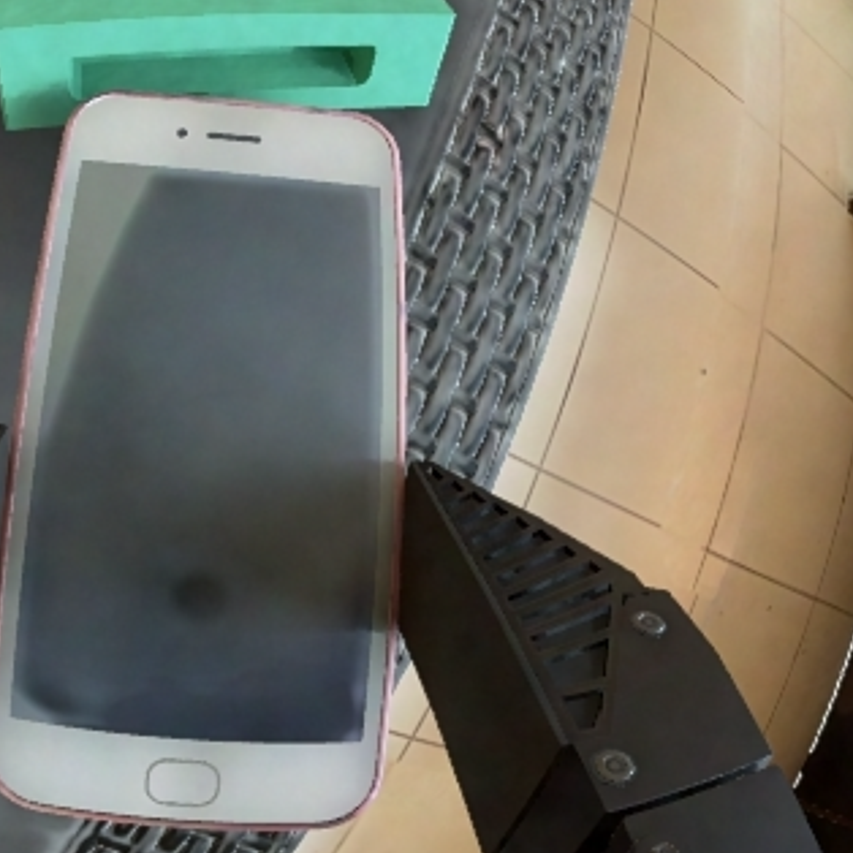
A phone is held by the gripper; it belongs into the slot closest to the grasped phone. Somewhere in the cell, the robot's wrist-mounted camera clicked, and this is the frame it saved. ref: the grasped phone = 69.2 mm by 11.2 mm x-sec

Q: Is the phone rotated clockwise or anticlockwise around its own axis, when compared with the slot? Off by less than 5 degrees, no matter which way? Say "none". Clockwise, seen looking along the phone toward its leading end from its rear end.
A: none
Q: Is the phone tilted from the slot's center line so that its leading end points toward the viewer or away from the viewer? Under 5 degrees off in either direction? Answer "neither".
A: toward
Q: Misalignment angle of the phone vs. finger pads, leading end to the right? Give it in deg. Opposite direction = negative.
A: -0.1
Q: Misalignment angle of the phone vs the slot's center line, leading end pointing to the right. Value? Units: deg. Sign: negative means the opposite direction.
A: 16.6
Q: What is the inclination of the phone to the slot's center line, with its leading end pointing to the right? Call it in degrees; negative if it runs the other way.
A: 16.6
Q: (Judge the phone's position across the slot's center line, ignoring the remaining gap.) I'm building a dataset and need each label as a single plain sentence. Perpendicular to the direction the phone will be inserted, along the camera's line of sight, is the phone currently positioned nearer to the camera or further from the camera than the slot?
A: It is positioned further from the camera.
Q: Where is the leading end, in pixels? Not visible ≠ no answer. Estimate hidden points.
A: (235, 109)
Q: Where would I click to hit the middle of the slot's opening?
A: (226, 70)
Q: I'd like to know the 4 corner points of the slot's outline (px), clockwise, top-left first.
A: (65, 57), (378, 45), (368, 86), (70, 101)
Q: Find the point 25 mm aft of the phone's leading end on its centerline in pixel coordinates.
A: (227, 215)
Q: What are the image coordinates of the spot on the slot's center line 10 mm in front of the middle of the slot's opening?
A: (234, 98)
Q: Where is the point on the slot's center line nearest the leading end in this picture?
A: (235, 101)
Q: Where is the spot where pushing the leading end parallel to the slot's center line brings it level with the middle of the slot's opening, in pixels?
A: (226, 78)
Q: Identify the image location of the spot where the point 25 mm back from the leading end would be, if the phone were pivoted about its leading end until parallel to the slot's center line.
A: (259, 194)
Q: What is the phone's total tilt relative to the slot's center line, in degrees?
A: 21.2 degrees
